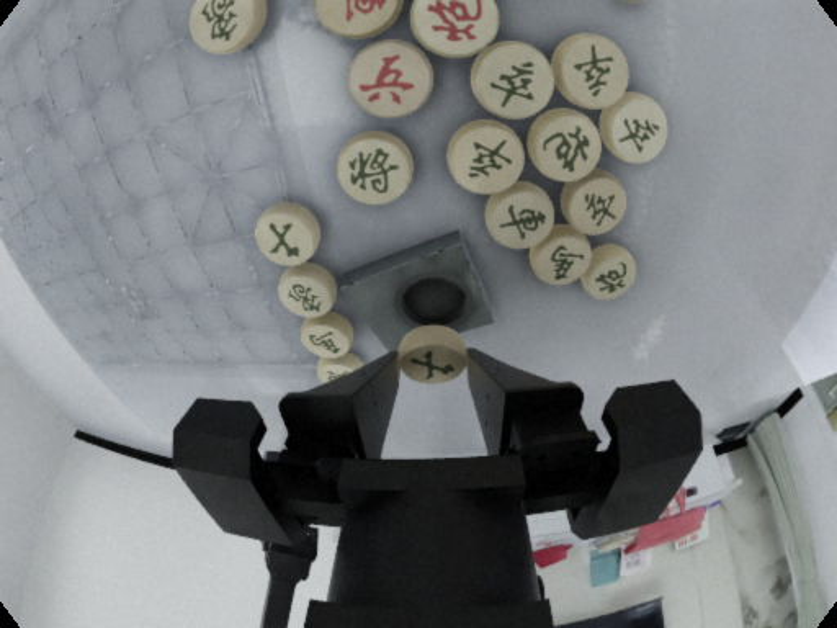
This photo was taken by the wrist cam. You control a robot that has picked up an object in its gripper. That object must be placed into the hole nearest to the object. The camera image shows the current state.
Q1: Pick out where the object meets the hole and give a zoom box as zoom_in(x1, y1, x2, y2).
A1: zoom_in(340, 200, 510, 370)
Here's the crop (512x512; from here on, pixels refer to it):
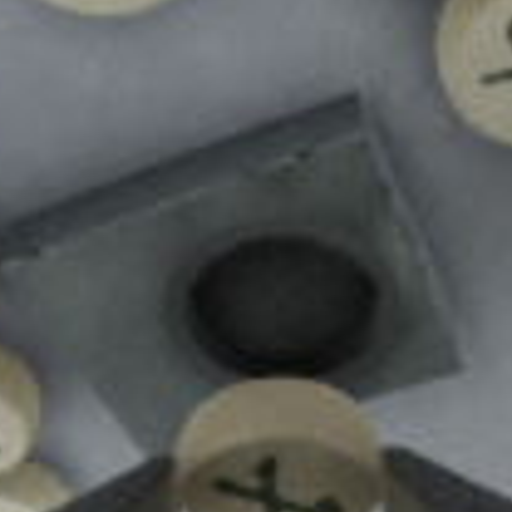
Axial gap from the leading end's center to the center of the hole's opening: 28.6 mm
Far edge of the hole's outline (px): (283, 383)

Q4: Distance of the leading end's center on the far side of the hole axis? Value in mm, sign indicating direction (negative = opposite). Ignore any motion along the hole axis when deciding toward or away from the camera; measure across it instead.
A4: 5.2

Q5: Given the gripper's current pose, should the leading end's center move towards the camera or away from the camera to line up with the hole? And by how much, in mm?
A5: Towards, 5.2 mm
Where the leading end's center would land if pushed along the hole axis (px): (278, 333)
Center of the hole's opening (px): (283, 314)
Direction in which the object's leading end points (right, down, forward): [0.02, -0.70, 0.72]
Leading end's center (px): (278, 442)
